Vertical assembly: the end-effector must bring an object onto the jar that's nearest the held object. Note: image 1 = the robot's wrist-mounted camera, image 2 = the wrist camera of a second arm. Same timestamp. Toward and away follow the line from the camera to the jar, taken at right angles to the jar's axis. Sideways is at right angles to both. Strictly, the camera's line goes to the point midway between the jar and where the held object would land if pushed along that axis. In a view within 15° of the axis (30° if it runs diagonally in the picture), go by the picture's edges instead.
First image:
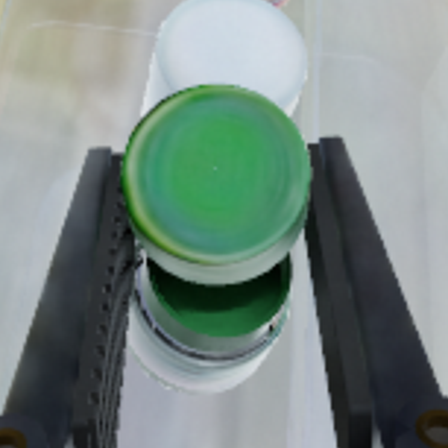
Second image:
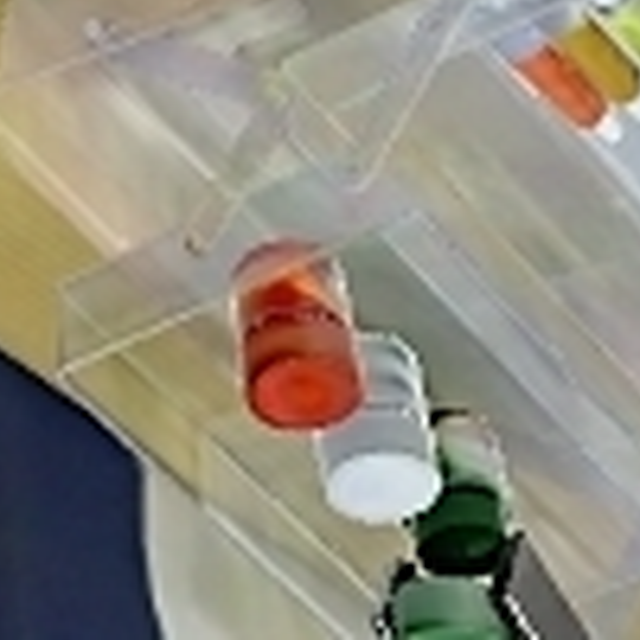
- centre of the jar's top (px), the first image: [219, 262]
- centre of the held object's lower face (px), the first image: [217, 192]
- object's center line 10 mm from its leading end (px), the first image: [215, 171]
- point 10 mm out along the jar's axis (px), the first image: [229, 241]
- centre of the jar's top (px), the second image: [464, 552]
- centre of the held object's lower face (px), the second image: [452, 598]
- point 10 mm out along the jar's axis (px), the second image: [473, 591]
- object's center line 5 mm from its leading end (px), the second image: [454, 620]
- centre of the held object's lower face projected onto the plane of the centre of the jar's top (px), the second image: [441, 544]
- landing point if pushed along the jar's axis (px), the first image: [205, 222]
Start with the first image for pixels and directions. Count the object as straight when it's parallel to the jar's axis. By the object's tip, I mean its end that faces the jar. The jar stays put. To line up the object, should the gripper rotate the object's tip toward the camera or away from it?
Rotate the tip 9° toward the camera.
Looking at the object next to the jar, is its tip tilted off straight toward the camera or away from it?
Its tip is tilted off away from the camera.
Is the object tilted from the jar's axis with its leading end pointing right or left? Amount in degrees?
9° right
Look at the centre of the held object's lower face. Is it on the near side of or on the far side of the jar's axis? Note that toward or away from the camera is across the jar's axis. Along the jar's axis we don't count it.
far side
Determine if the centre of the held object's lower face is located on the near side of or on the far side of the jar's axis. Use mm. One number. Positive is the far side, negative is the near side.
6.1
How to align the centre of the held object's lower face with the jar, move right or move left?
right
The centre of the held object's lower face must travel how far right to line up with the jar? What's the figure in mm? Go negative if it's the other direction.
5.4
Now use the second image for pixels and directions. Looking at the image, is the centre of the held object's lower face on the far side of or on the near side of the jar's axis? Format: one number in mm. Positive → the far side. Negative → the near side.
-5.5
